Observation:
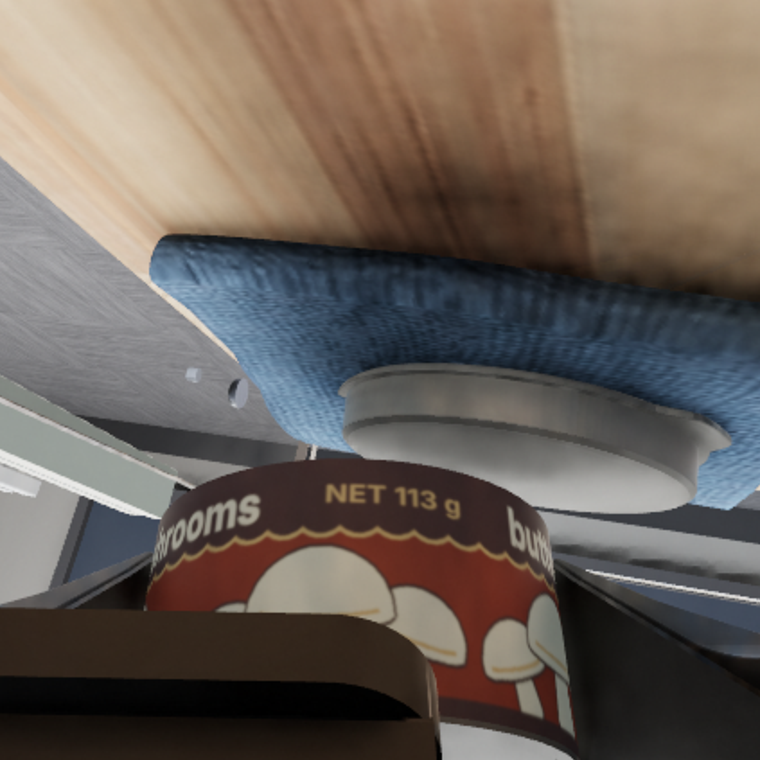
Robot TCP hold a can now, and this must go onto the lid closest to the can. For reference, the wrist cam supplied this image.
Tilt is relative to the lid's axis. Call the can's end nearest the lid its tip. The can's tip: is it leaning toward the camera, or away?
away

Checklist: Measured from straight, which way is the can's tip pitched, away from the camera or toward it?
The tip is pitched 13.9° away from the camera.

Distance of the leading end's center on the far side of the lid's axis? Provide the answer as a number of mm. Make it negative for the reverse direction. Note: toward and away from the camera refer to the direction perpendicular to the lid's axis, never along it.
-4.7

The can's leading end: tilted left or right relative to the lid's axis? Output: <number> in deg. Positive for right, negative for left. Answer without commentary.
-10.1

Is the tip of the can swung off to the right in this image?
No.

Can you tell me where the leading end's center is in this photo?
[353, 546]

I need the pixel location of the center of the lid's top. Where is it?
[511, 472]

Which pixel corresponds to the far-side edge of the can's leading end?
[362, 611]

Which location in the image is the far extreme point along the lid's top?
[497, 501]

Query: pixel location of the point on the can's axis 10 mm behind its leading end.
[352, 613]

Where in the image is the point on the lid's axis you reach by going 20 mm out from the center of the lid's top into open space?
[500, 600]

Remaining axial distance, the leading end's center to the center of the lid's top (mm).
17.0 mm

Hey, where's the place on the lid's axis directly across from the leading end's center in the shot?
[502, 579]

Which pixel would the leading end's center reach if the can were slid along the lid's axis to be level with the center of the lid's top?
[371, 440]
